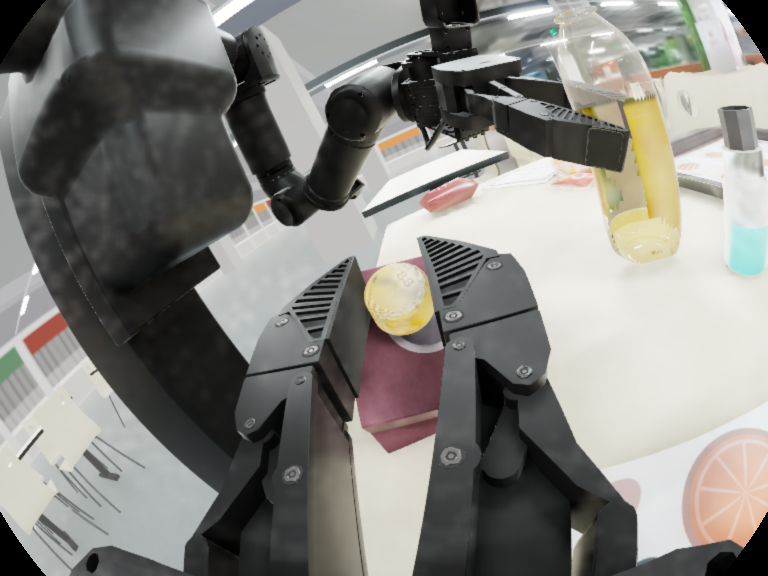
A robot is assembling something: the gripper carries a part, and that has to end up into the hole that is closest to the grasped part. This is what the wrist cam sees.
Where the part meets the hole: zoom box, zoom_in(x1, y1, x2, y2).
zoom_in(270, 220, 450, 400)
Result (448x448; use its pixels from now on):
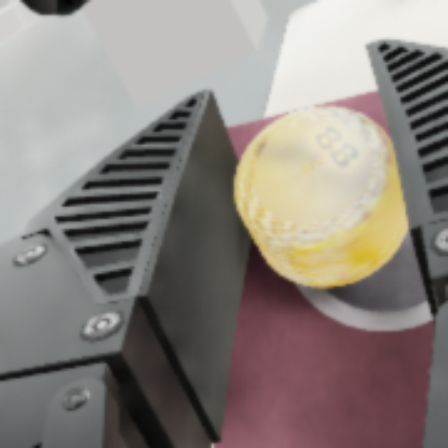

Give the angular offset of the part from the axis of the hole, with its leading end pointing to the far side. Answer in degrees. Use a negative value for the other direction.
-2.4

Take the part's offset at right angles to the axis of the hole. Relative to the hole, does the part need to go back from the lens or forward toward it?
Forward toward the lens, 1 mm.

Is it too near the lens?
No

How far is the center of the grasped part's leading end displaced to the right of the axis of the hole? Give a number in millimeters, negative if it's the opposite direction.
-10

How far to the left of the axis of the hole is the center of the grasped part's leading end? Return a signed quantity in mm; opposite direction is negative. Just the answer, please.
10

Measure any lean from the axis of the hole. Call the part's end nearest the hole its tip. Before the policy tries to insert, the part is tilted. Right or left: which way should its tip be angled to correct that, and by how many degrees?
Left, 9.3 degrees

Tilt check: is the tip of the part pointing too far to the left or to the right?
right
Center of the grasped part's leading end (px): (332, 216)
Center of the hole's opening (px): (383, 235)
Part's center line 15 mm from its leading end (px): (314, 174)
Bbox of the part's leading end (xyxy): [257, 151, 410, 288]
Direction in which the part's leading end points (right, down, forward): [0.27, 0.55, 0.79]
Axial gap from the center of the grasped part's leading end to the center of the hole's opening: 7 mm
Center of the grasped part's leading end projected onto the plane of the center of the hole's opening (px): (334, 233)
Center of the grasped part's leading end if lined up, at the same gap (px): (384, 219)
